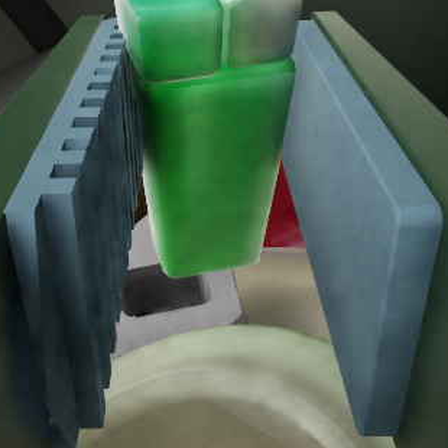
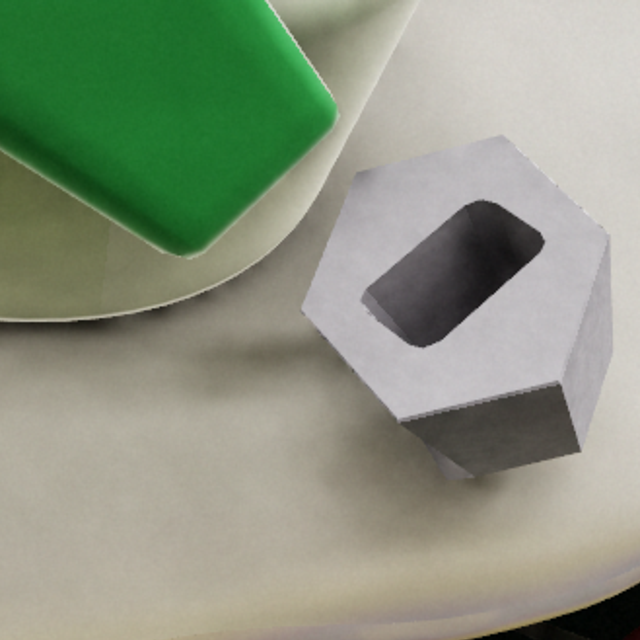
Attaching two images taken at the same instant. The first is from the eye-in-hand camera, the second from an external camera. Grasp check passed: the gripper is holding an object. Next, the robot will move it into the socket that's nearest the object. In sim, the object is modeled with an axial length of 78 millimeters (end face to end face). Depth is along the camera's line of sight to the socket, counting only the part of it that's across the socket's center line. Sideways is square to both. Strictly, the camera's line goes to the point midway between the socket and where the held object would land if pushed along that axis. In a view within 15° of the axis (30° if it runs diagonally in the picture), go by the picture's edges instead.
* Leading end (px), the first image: (205, 254)
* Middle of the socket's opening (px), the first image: (161, 287)
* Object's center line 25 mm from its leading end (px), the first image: (209, 201)
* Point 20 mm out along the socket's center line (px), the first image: (152, 257)
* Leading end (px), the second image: (239, 171)
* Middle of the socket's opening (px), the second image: (452, 271)
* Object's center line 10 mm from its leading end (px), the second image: (153, 93)
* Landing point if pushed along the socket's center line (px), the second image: (362, 303)
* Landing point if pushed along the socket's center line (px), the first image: (211, 297)
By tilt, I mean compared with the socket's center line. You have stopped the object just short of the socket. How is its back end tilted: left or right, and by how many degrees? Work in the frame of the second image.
Left, 4.1°
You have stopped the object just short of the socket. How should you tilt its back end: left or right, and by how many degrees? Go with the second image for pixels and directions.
Right, 4.1°
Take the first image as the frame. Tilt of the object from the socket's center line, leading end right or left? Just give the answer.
Left
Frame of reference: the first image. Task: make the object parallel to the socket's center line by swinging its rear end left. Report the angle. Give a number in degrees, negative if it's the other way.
3.9
